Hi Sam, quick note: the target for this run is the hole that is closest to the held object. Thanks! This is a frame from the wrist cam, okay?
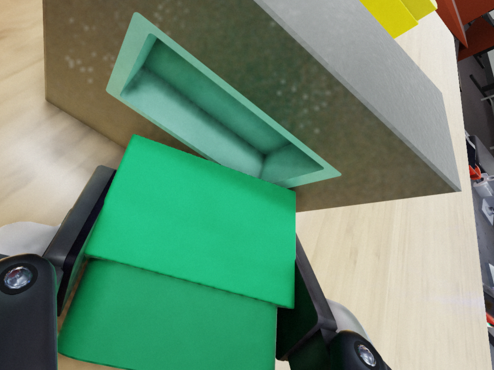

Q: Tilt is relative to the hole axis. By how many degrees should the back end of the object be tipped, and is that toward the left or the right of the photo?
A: 9°, toward the left.
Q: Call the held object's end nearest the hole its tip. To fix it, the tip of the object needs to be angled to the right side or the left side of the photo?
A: It needs to be angled to the right side.
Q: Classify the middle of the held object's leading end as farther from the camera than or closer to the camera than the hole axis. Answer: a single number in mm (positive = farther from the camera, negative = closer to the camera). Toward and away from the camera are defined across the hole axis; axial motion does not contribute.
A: 25.8
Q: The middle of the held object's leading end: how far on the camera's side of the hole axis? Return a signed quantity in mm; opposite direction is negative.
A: -25.8
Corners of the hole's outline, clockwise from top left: (149, 31), (325, 168), (255, 187), (119, 95)
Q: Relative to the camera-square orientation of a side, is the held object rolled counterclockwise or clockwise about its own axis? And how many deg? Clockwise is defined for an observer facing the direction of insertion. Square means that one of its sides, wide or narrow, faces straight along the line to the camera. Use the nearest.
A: Clockwise, 15°
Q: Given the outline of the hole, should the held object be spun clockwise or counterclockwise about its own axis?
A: Clockwise
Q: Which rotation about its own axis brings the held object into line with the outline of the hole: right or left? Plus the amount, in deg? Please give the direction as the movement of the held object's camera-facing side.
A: Right, 12°
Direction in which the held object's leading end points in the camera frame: [0.20, -0.83, 0.53]
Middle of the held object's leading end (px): (204, 179)
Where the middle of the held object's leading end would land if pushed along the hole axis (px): (209, 167)
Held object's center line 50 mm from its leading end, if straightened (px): (148, 319)
